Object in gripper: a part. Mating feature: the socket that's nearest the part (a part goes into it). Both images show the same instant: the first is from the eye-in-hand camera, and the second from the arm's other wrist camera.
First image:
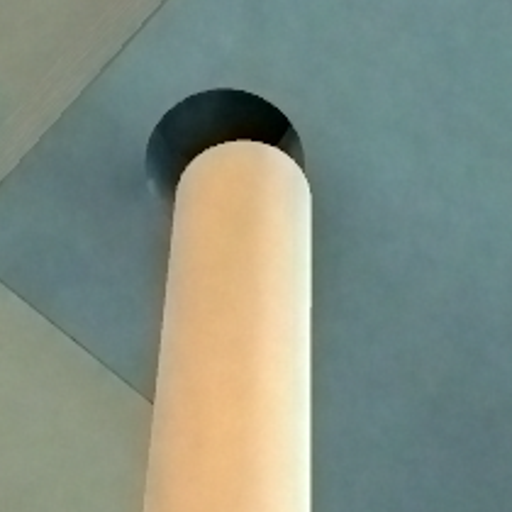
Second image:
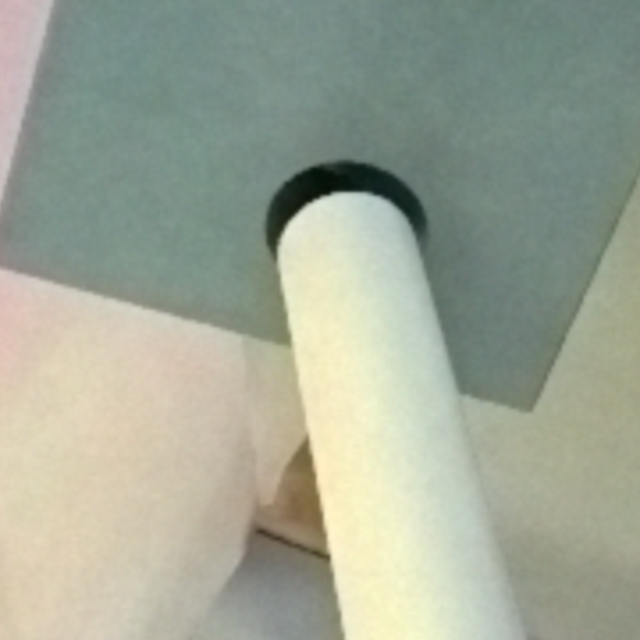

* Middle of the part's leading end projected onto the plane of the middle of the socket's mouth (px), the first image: [242, 176]
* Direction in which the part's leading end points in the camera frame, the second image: [-0.24, -0.56, 0.80]
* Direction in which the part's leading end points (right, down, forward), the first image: [0.09, -0.56, 0.82]
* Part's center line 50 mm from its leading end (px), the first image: [233, 462]
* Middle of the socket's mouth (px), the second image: [347, 231]
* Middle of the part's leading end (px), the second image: [347, 250]
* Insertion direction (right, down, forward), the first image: [0.06, -0.40, 0.91]
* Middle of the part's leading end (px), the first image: [243, 198]

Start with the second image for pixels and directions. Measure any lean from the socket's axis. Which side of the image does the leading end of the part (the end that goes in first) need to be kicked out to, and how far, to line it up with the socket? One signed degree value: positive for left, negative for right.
-10°
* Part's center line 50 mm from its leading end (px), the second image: [415, 535]
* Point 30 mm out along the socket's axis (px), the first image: [227, 258]
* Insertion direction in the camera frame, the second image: [-0.06, -0.60, 0.80]

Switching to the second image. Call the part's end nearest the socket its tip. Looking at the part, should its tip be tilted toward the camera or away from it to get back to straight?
toward

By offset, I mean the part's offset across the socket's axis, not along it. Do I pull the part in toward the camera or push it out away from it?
Push it out away from the camera, 2.4 mm.
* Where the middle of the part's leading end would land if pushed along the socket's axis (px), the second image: [350, 213]
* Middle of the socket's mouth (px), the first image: [224, 165]
